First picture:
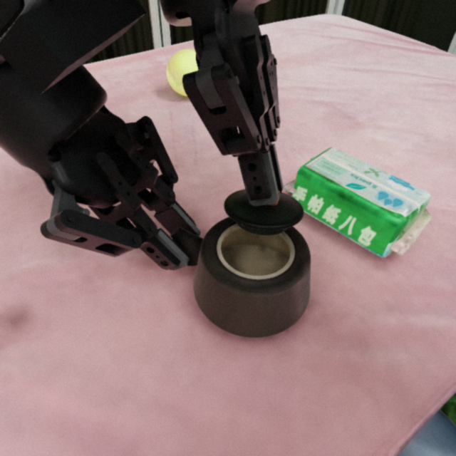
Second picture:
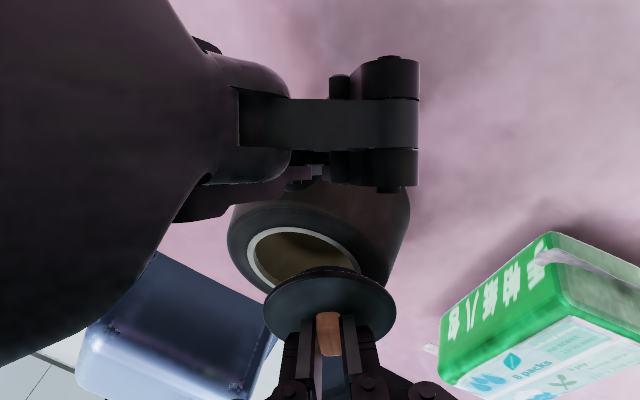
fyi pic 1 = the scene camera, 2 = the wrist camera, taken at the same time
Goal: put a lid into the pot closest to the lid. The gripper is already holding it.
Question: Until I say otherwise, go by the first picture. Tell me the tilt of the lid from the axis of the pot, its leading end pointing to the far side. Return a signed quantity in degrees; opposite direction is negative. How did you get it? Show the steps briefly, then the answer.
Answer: Leading end at [261, 220]
10 mm back along its center line: [263, 209]
If it were straight, that would be at [263, 211]
The difference has a component of 1.9 px to the far side
At about 0.88 px/mm, that's 1.9 / 0.88 = 2.2 mm
Its back end leans asin(2.2 / 10) = 13° that way, so its leading end points to the near side
So: -13
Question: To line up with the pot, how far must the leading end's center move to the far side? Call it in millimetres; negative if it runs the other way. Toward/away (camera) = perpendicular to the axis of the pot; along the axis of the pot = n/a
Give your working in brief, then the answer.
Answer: The first picture: leading end at [261, 220], pot at [255, 247]
The second picture: leading end at [329, 294], pot at [303, 268]
Let g be the gap along the axis, d the offset away from the first picture's camera, and s the offset to the right in the first picture
s ≈ 2.4 mm
In the first picture it looks 21.6 mm out along the axis: 0.67 g + 0.74 d = 21.6
In the second picture it looks 7.7 mm out along the axis: 0.82 g - 0.29 d + 0.5 s = 7.7
Solving: g = 13.8 mm, d = 16.7 mm
So: -16.7
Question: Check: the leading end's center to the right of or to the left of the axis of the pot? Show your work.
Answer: Leading end at [261, 220], pot at [255, 247]
Gap along the axis ≈ 13.8 mm
Pushed straight in, it lands at [260, 232]
Its miss has a component of 3.0 px right
Scale that way ≈ 1.27 px/mm
Offset = 3.0 / 1.27 = 2.4 mm
So: right
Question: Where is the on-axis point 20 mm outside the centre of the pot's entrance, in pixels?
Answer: [257, 229]
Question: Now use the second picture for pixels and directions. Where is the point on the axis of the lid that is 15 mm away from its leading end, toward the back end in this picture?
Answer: [329, 321]
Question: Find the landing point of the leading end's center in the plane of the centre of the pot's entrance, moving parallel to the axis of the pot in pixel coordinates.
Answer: [335, 271]
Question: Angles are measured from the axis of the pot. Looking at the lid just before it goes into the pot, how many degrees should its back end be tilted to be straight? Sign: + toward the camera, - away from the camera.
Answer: -5°
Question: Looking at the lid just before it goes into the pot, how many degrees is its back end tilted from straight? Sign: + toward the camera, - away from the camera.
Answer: +5°
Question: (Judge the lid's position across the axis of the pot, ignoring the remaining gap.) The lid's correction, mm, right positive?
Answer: -15.9 mm
